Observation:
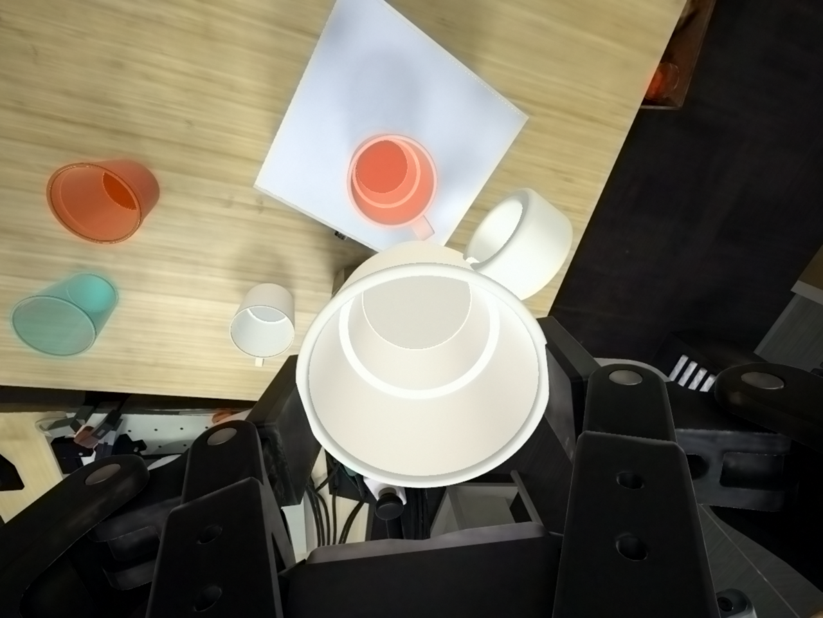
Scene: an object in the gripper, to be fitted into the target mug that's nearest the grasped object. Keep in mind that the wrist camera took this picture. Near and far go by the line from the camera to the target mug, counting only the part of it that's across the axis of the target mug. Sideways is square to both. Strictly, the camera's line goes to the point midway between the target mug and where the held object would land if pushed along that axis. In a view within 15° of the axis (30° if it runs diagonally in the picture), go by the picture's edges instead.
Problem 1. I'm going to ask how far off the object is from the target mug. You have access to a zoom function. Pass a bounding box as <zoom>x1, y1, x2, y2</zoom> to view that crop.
<zoom>210, 80, 630, 500</zoom>
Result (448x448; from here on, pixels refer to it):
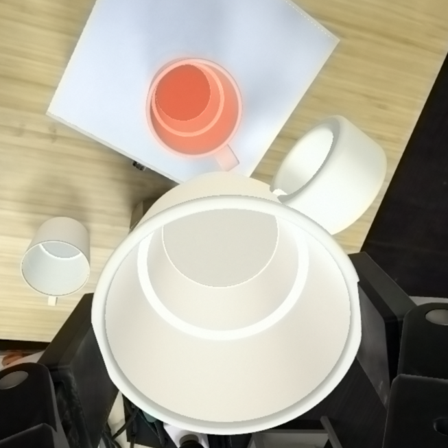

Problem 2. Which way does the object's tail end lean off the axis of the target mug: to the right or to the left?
Left

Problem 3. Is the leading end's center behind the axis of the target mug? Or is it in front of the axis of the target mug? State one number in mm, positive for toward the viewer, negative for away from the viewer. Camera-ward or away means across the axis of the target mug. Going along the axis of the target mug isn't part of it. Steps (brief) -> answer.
Leading end at (220, 233), target mug at (195, 111)
Gap along the axis ≈ 141.3 mm
Pushed straight in, it lands at (179, 133)
Its miss has a component of 12.0 px away from the viewer
Scale that way ≈ 1.56 px/mm
Offset = 12.0 / 1.56 = 7.7 mm
So: -7.7

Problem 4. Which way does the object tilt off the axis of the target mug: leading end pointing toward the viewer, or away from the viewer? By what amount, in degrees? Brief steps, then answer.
If it were straight, the object would be seen about 30° from end-on
It's seen about 19° from end-on
Its tail end leans 30 - 19 = 11° toward the viewer, so its leading end points away from the viewer
So: 11° away
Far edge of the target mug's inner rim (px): (214, 149)
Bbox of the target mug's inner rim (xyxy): [149, 62, 238, 154]
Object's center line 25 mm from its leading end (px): (222, 259)
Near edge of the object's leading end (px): (191, 177)
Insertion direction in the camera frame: [-0.18, -0.48, 0.86]
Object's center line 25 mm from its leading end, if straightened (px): (235, 269)
